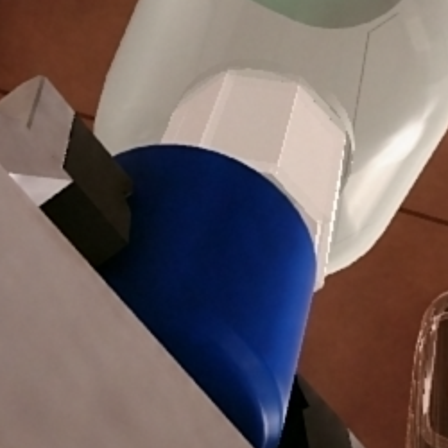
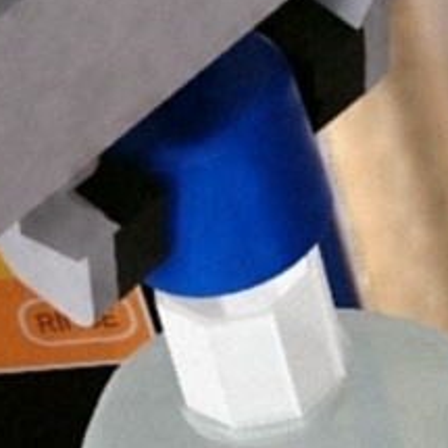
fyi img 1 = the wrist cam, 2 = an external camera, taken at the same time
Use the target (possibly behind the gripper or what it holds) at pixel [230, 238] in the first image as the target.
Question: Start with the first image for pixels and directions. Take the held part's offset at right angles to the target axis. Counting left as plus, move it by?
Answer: -4 mm
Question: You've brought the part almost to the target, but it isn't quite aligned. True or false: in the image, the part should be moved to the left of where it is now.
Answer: False
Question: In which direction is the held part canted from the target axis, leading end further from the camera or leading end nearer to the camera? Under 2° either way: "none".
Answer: nearer
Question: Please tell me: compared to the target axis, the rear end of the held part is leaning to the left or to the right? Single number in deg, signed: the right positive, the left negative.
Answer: -1
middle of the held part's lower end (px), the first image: (190, 247)
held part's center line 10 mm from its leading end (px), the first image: (168, 306)
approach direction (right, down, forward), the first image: [0.23, -0.43, 0.87]
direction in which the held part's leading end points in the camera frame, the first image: [0.26, -0.49, 0.83]
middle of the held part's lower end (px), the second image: (230, 226)
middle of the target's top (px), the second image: (235, 264)
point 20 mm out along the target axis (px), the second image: (203, 154)
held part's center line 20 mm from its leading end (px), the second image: (188, 114)
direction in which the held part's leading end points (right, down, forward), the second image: [0.26, 0.75, 0.61]
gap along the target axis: 3 mm
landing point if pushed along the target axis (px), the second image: (235, 244)
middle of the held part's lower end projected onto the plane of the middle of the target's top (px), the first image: (195, 231)
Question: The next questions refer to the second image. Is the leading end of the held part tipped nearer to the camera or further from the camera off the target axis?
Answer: nearer
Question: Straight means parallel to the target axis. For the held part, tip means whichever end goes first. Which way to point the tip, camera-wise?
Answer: Away from the camera.
